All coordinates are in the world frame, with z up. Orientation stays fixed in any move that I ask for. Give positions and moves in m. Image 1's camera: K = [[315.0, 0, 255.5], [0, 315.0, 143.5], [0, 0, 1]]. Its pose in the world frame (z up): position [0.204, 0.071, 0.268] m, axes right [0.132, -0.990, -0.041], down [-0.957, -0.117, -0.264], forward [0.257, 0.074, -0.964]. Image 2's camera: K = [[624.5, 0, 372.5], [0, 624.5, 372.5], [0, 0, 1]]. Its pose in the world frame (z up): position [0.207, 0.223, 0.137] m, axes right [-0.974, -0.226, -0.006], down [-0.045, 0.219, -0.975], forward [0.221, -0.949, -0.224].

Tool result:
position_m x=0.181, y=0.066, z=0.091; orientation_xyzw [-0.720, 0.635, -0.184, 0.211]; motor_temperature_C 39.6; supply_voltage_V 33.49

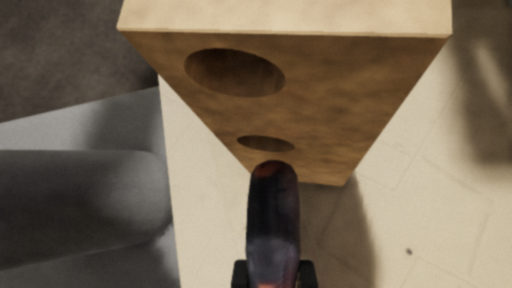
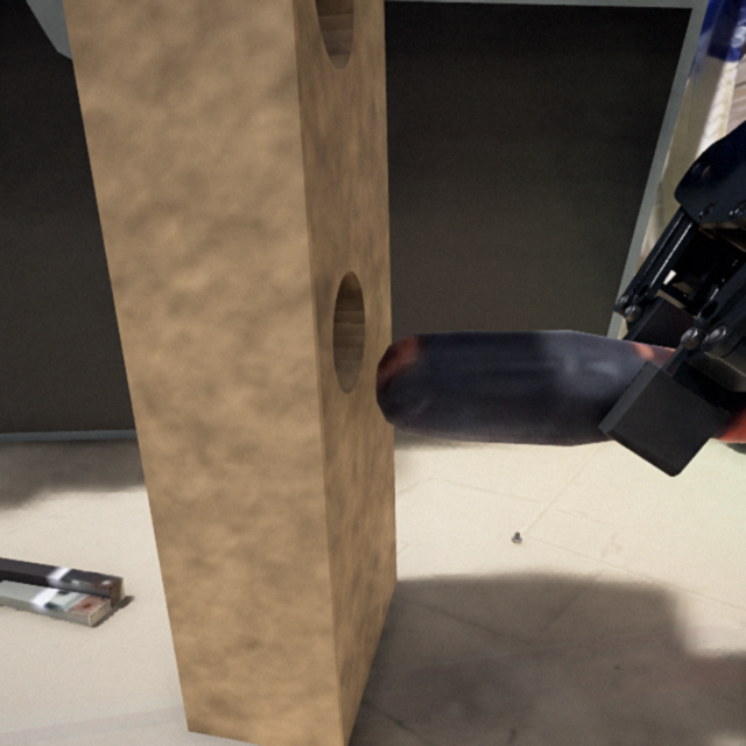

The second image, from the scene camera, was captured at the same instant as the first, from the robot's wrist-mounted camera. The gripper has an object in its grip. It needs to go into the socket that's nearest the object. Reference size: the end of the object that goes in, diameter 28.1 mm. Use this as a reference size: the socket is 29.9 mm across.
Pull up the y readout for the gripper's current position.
0.066 m
